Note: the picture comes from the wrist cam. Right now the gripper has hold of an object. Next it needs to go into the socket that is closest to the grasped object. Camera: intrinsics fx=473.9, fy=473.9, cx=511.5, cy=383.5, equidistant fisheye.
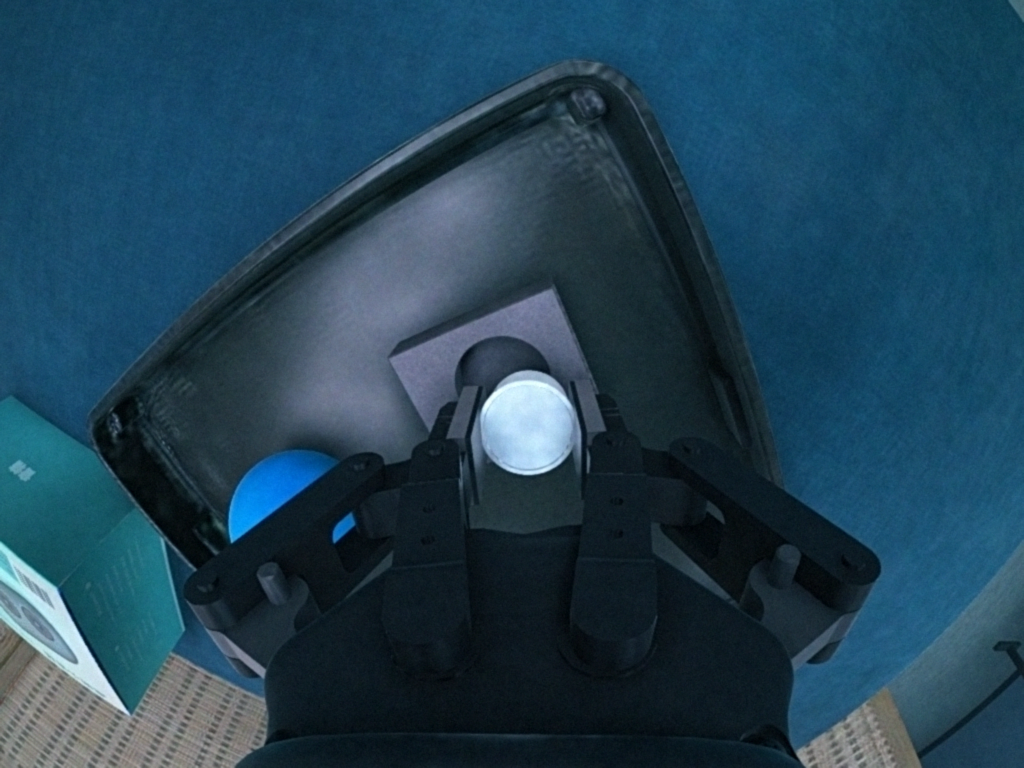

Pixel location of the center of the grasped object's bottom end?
[529, 409]
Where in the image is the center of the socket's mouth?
[502, 382]
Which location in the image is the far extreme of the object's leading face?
[525, 446]
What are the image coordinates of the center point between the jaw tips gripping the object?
[528, 418]
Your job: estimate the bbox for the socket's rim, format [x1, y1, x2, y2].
[454, 336, 551, 425]
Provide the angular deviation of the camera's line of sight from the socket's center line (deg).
24
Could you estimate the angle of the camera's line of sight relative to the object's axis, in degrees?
15
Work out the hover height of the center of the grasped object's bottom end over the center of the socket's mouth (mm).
5
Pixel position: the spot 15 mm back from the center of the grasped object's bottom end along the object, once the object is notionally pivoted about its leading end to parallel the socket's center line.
[528, 430]
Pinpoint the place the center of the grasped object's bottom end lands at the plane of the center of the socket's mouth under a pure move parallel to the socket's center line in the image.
[529, 402]
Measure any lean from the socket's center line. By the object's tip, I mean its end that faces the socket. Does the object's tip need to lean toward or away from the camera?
It needs to lean toward the camera.
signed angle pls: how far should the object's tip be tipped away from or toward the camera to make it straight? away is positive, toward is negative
-12°
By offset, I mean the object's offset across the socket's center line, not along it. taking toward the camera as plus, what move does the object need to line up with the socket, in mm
+7 mm
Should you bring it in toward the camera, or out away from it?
In toward the camera
